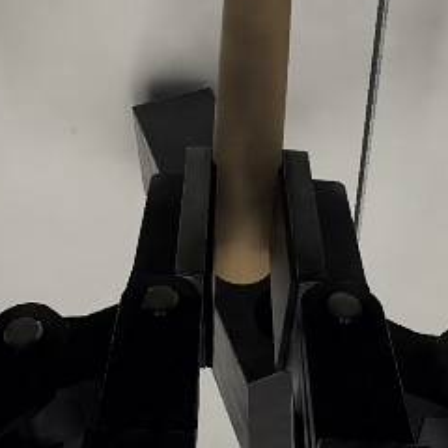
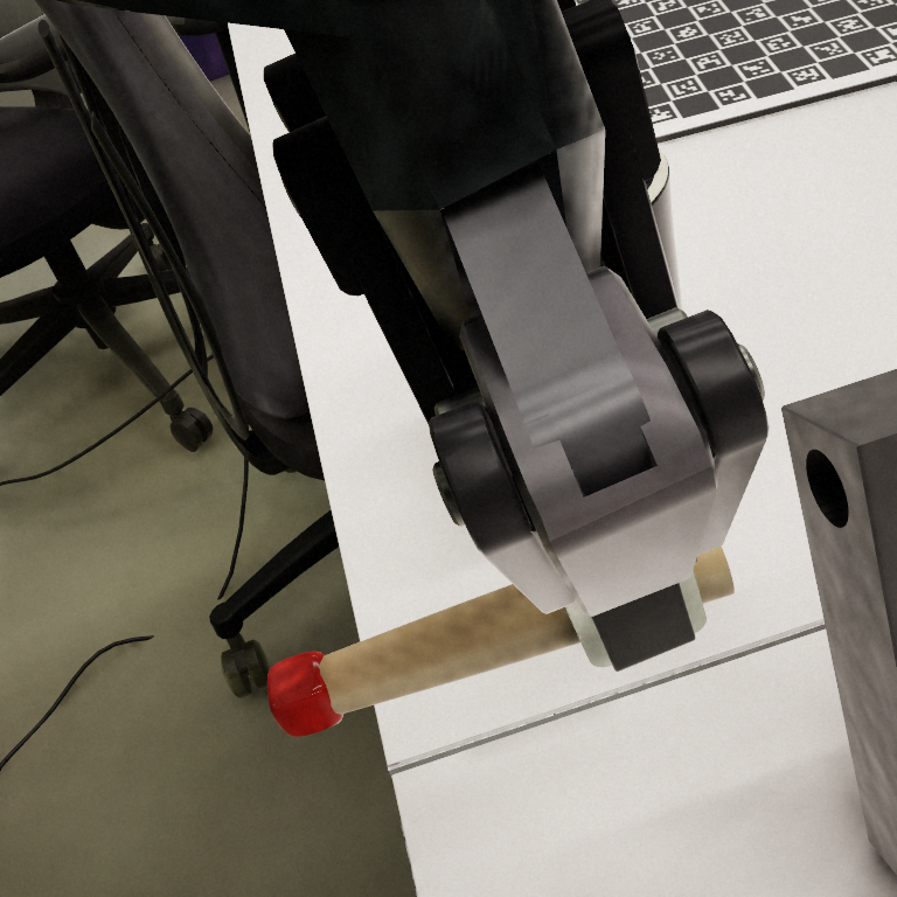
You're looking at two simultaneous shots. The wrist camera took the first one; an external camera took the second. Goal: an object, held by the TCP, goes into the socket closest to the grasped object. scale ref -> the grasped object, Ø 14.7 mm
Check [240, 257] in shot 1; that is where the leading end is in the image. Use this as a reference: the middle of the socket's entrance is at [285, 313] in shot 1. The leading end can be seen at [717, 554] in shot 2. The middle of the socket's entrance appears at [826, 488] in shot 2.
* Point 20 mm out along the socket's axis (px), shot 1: [286, 260]
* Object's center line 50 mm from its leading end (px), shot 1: [253, 60]
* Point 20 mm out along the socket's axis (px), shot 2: [727, 521]
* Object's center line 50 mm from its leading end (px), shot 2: [452, 644]
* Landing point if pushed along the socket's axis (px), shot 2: [857, 508]
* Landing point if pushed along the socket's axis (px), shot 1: [242, 328]

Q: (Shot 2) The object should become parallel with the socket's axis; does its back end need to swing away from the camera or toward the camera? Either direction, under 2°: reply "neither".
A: Toward

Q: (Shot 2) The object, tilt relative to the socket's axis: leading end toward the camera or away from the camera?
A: Toward

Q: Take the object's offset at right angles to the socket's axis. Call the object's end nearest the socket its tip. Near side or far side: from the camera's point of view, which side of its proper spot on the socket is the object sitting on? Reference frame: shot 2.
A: Near side

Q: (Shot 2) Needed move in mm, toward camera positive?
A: -10.1 mm

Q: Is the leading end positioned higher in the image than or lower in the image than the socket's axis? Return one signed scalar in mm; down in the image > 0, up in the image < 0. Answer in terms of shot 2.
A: 5.1

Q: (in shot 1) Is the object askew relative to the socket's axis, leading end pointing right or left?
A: Left

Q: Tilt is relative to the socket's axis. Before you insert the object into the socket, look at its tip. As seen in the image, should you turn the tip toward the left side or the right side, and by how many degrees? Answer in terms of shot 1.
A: The right side, 4 degrees
